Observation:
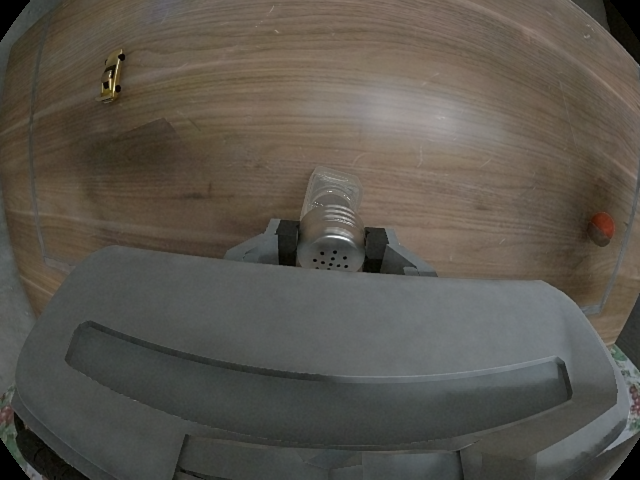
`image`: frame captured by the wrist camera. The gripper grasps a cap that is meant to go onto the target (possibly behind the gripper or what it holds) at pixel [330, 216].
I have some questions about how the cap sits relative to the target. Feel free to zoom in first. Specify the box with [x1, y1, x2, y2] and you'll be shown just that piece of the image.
[270, 170, 400, 300]
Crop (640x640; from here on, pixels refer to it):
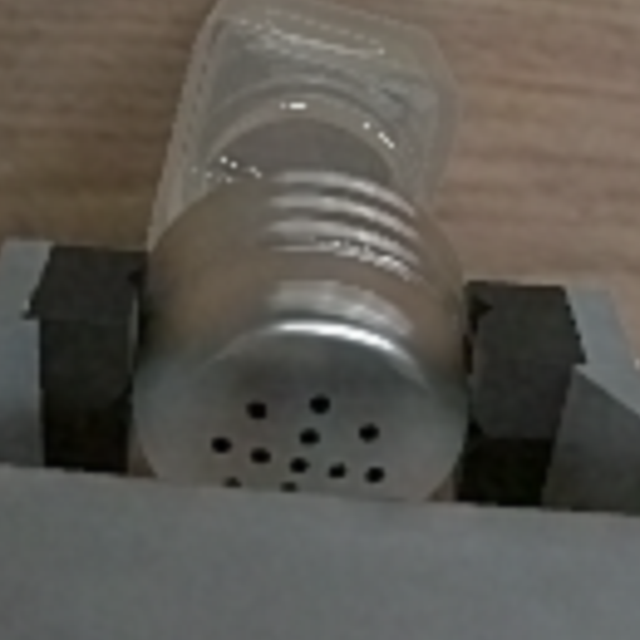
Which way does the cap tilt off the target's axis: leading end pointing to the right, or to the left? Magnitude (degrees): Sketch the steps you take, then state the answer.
Leading end at (304, 303)
20 mm back along its center line: (299, 445)
If it were straight, that would be at (301, 372)
The difference has a component of 0.8 px to the left
At about 11.35 px/mm, that's 0.8 / 11.35 = 0.1 mm
Its tail end leans asin(0.1 / 20) = 0° that way
Answer: 0°
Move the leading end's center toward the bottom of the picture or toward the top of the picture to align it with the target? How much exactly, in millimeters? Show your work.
Leading end at (304, 303), target at (298, 228)
Gap along the axis ≈ 16.6 mm
Pushed straight on, it lands at (306, 260)
Its miss has a component of 31.8 px toward the bottom of the picture
Scale that way ≈ 8.53 px/mm
Offset = 31.8 / 8.53 = 3.7 mm
Answer: 3.7 mm up
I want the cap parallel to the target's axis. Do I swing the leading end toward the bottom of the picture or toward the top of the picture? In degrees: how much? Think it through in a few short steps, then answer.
Leading end at (304, 303)
20 mm back along its center line: (299, 445)
If it were straight, that would be at (301, 372)
The difference has a component of 78.4 px toward the bottom of the picture
At about 10.51 px/mm, that's 78.4 / 10.51 = 7.5 mm
Its tail end leans asin(7.5 / 20) = 22° that way, so its leading end points toward the top of the picture
Answer: 22° down
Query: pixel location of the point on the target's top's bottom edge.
(296, 355)
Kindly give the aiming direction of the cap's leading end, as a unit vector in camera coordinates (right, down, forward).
[0.06, -0.66, 0.75]
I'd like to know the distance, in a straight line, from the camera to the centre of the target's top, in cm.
14.4 cm
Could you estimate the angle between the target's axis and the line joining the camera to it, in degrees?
14
